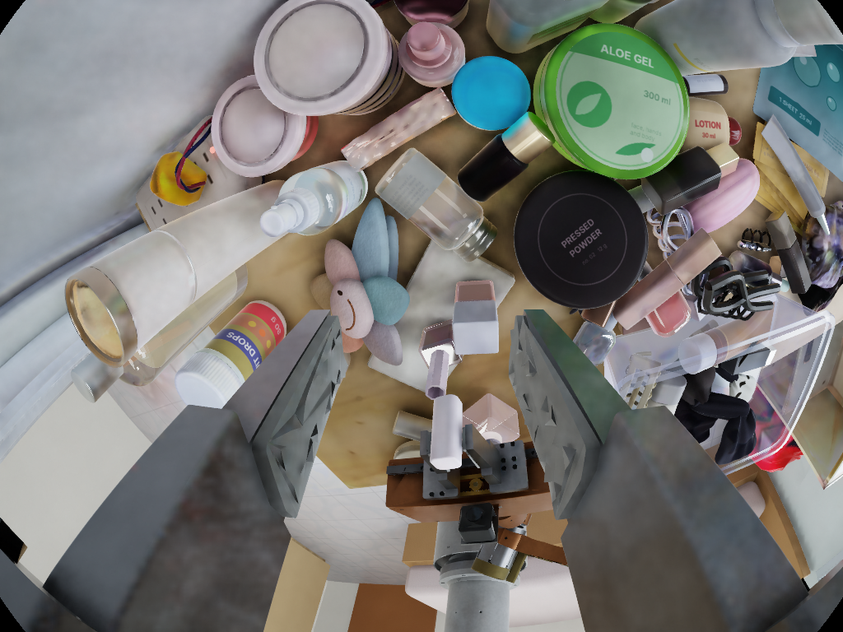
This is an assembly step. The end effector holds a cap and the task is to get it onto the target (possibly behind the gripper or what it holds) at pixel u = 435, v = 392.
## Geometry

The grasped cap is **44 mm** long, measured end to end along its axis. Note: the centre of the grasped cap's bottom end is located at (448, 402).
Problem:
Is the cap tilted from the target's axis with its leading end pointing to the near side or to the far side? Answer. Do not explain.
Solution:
Near side

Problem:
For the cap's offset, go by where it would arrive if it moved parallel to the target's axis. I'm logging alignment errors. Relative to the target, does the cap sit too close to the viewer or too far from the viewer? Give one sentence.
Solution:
It sits too close to the viewer.

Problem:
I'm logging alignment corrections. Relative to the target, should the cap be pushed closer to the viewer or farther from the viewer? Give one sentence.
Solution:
It should be pushed farther from the viewer.

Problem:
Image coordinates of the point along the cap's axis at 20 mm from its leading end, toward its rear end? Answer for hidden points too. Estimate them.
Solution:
(447, 429)

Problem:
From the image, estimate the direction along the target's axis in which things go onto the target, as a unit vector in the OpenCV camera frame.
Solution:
[0.13, -0.50, 0.86]

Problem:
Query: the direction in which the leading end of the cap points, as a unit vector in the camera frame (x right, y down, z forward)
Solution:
[0.07, -0.66, 0.75]

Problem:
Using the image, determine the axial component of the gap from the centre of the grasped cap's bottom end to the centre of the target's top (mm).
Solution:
9.1

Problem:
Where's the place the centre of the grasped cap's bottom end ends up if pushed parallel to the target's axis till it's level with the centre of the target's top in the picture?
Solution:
(449, 392)
